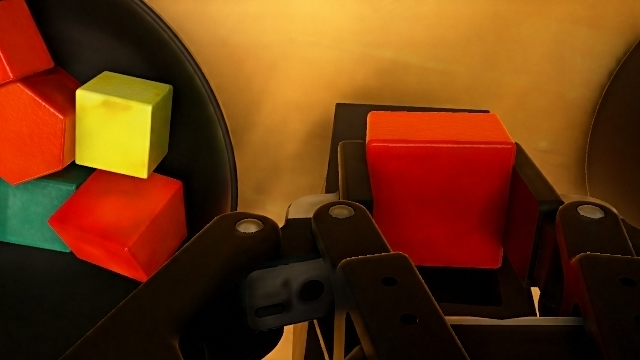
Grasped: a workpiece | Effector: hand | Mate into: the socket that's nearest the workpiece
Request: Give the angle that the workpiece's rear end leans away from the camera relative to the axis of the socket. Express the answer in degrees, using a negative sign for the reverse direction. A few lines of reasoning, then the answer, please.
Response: If it were straight, the workpiece would be seen about 45° from end-on
It's seen about 61° from end-on
Its rear end leans 61 - 45 = 16° further from the camera, so its leading end points nearer to the camera
Final answer: 16
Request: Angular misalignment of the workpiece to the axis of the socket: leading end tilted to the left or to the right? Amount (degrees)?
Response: right, 5°
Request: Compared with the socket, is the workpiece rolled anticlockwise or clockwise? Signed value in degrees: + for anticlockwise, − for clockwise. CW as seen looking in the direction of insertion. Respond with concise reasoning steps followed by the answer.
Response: Across its leading end, its midline runs from (364, 241) to (492, 246)
Matched to the socket, that would run from (364, 241) to (493, 246)
So it's rolled about 0°
Final answer: 0
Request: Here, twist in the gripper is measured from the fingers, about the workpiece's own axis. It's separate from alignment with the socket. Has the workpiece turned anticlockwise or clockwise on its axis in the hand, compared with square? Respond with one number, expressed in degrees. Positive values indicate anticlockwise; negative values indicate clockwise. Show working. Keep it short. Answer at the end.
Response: Across its leading end, its midline runs from (364, 241) to (492, 246)
Square in the fingers, that would run from (364, 244) to (491, 244)
So it's rolled about 4° clockwise
Final answer: -4
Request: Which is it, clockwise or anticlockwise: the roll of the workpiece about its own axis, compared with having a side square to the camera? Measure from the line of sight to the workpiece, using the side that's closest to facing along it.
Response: anticlockwise
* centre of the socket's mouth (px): (423, 259)
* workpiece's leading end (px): (428, 244)
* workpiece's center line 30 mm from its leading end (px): (435, 144)
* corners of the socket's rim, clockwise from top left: (354, 219), (488, 227), (503, 307), (349, 296)
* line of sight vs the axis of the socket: 43°
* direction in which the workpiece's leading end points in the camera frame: [0.01, 0.92, 0.40]
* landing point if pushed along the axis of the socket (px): (425, 260)
